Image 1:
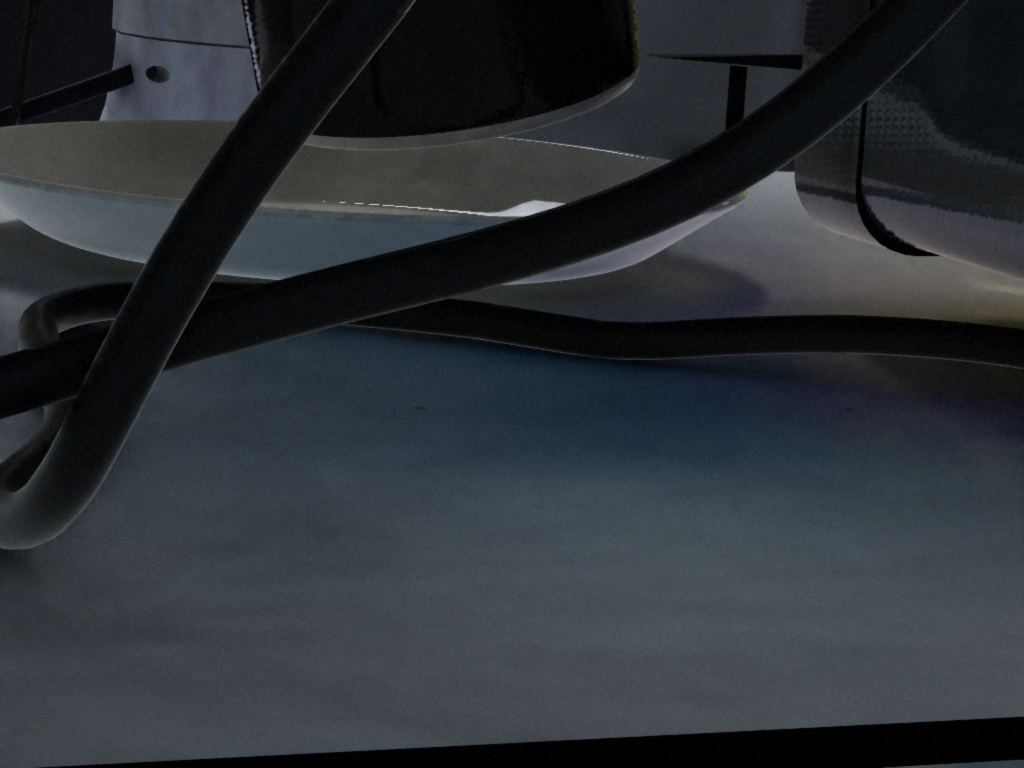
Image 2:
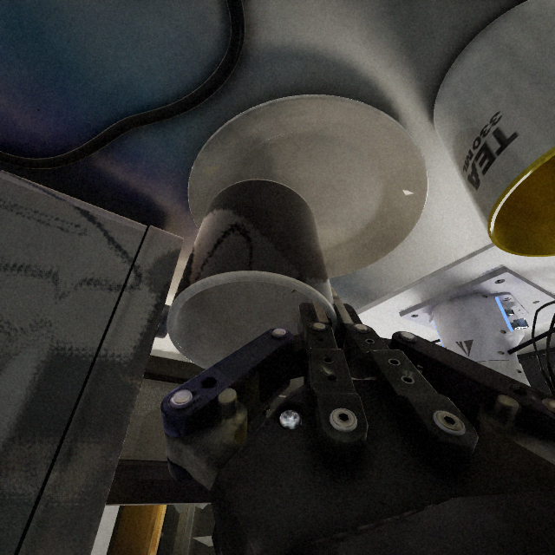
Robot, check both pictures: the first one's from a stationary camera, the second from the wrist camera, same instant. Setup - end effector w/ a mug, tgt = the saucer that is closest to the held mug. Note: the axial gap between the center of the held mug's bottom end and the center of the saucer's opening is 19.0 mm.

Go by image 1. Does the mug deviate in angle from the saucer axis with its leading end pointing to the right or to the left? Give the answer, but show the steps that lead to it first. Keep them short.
Leading end at [451, 97]
20 mm back along its center line: [439, 10]
If it were straight, that would be at [456, 8]
The difference has a component of 17.2 px to the left
At about 4.47 px/mm, that's 17.2 / 4.47 = 3.8 mm
Its back end leans asin(3.8 / 20) = 11° that way, so its leading end points to the right
Final answer: Right
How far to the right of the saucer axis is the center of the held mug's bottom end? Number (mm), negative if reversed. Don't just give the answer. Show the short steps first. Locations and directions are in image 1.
Leading end at [451, 97], saucer at [344, 163]
Gap along the axis ≈ 19.0 mm
Pushed straight in, it lands at [446, 180]
Its miss has a component of 102.9 px to the right
Scale that way ≈ 4.34 px/mm
Offset = 102.9 / 4.34 = 23.7 mm
Final answer: 23.7
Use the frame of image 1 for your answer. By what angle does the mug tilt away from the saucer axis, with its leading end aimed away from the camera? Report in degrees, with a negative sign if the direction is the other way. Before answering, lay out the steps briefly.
If it were straight, the mug would be seen about 85° from end-on
It's seen about 76° from end-on
Its back end leans 85 - 76 = 9° nearer to the camera, so its leading end points further from the camera
Final answer: 9
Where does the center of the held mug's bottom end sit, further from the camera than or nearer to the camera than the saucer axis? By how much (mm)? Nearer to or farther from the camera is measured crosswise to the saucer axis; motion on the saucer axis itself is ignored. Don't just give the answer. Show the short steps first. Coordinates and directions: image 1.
Image 1: leading end at [451, 97], saucer at [344, 163]
Image 2: leading end at [260, 231], saucer at [303, 219]
Let g be the gap along the axis, d the offset away from image 1's camera, and s the offset to the right in image 1
s ≈ 23.7 mm
In image 1 it looks 16.1 mm out along the axis: 0.99 g + 0.11 d = 16.1
In image 2 it looks -33.9 mm across the axis (right is positive): 0.56 d - 0.83 s = -33.9
Solving: g = 19.1 mm, d = -25.4 mm
Final answer: 25.4 mm nearer
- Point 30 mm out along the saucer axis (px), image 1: [350, 34]
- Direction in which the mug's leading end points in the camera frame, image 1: [0.13, 0.93, 0.34]
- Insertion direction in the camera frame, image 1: [-0.06, 0.98, 0.18]
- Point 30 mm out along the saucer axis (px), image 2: [304, 247]
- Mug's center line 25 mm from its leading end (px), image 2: [259, 249]
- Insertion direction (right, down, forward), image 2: [0.04, -0.83, 0.55]
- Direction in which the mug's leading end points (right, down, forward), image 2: [-0.01, -0.67, 0.74]
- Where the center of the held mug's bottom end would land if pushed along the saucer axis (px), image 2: [262, 213]
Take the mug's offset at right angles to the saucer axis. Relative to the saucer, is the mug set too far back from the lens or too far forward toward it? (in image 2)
Too far forward toward the lens, 4.4 mm.
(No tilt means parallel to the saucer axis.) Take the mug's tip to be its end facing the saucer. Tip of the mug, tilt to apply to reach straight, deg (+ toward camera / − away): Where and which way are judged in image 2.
14°
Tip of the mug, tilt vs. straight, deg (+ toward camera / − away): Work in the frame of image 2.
-14°
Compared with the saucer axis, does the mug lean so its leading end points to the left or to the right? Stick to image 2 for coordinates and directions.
Left
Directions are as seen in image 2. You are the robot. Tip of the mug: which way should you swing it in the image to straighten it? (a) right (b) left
a
